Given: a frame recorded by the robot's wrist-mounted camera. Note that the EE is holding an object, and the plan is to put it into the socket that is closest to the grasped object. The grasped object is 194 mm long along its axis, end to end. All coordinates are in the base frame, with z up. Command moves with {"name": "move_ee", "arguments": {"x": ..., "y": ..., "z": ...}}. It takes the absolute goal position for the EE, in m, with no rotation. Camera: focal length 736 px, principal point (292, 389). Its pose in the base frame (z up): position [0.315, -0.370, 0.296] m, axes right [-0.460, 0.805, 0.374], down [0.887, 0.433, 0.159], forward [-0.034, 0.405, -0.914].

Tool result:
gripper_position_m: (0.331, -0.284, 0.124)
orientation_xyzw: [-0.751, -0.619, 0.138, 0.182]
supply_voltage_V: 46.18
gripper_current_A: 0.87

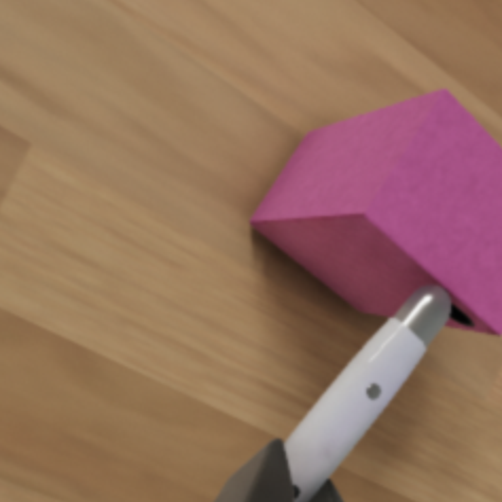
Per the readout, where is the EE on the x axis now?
0.331
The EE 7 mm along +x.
{"name": "move_ee", "arguments": {"x": 0.338, "y": -0.284, "z": 0.124}}
